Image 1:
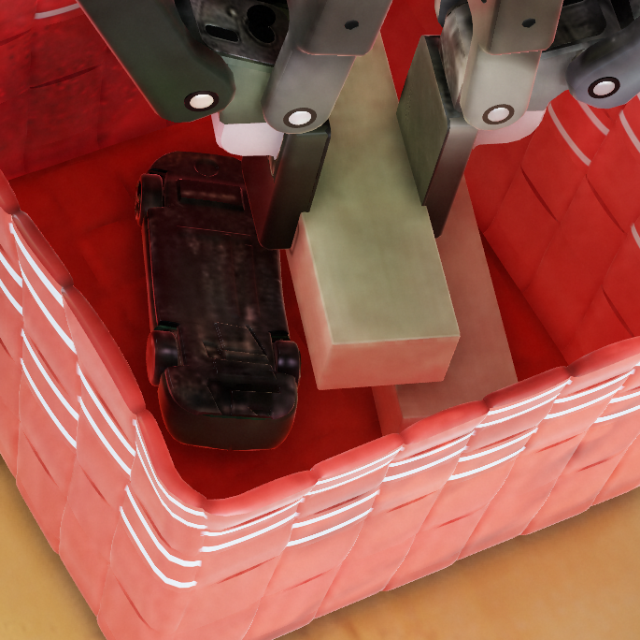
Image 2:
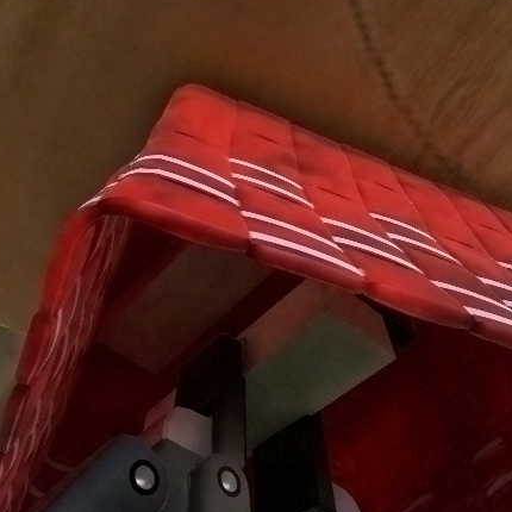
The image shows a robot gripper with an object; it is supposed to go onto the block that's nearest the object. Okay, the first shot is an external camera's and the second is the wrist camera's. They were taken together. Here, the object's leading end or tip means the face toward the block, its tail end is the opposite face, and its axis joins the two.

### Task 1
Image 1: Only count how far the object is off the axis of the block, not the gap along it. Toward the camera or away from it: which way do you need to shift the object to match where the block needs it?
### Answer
Away

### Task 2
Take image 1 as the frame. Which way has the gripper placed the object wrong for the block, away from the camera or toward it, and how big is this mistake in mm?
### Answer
Toward the camera, 13.0 mm.

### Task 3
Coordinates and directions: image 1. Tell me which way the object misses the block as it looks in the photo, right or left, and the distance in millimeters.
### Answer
Left, 18.0 millimeters
